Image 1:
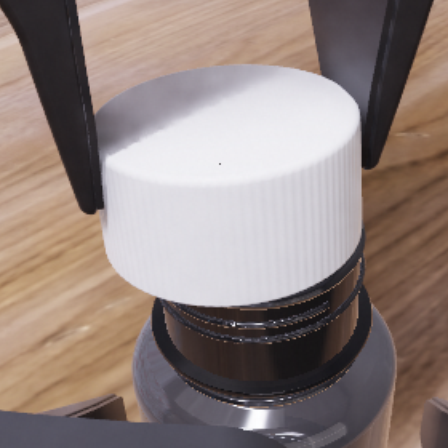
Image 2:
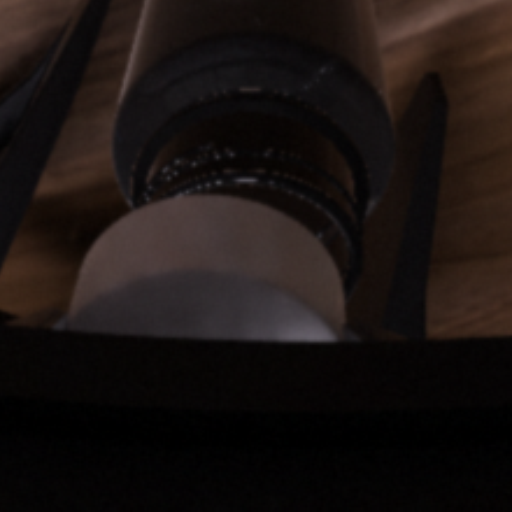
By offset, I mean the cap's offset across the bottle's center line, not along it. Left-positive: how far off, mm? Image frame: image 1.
3.6 mm
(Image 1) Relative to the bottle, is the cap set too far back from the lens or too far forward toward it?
Too far forward toward the lens, 4.9 mm.
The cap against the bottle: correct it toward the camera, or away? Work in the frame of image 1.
away
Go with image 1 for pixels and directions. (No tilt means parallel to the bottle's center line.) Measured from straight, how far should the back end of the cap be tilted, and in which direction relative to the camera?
6°, toward the camera
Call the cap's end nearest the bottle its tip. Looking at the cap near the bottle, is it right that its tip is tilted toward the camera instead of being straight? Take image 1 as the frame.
Yes
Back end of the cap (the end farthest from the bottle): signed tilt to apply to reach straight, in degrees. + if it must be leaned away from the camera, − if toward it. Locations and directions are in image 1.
-6°
